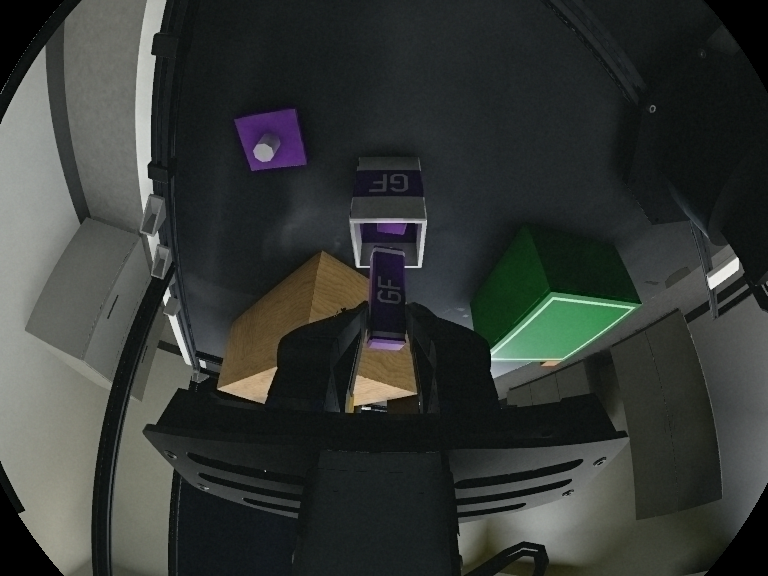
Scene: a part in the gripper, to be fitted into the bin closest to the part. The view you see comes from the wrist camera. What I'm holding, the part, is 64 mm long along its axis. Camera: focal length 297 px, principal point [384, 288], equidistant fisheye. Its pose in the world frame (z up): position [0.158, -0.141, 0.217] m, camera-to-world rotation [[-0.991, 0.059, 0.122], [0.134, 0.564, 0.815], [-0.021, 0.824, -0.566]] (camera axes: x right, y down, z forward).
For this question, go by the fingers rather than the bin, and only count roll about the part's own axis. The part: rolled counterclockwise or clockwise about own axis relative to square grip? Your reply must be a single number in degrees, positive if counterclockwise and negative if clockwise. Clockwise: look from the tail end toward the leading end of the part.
-14
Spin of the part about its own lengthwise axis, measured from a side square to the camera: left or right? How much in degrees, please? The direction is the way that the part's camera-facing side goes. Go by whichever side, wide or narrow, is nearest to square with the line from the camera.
Right, 13 degrees
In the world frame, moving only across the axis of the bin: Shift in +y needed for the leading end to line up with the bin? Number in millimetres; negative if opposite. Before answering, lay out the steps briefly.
Move right ≈ 0.6 mm, along [-0.99, 0.14, 0.00]
Move away from the camera ≈ 7.5 mm, along [0.14, 0.99, 0.00]
y: 0.6 × 0.14 + 7.5 × 0.99 = 7.5 mm
Answer: +7.5
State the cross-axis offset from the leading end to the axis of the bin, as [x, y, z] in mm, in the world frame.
[0.4, 7.5, 0.0]
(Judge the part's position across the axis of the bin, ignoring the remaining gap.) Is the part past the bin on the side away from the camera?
No
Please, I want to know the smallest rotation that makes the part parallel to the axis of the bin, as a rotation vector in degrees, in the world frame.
[5, 0, 0]
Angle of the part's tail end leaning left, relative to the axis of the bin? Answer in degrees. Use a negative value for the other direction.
0
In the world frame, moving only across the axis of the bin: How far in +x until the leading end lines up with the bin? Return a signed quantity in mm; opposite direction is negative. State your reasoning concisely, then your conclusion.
Move right ≈ 0.6 mm, along [-0.99, 0.14, 0.00]
Move away from the camera ≈ 7.5 mm, along [0.14, 0.99, 0.00]
x: 0.6 × -0.99 + 7.5 × 0.14 = 0.5 mm
Answer: +0.5
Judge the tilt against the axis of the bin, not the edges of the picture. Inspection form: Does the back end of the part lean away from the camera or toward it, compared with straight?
The back end leans 5° away from the camera.
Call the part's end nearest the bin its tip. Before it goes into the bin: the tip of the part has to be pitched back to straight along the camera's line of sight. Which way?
Away from the lens
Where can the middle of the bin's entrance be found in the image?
[388, 246]
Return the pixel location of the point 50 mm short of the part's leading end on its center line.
[386, 322]
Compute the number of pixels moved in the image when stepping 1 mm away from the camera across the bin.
1.0
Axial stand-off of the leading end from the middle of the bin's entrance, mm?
11.7 mm
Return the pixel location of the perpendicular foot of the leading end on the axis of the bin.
[388, 259]
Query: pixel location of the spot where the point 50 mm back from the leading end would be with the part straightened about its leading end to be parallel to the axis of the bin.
[386, 319]
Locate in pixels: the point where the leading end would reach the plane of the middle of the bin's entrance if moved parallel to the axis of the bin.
[387, 238]
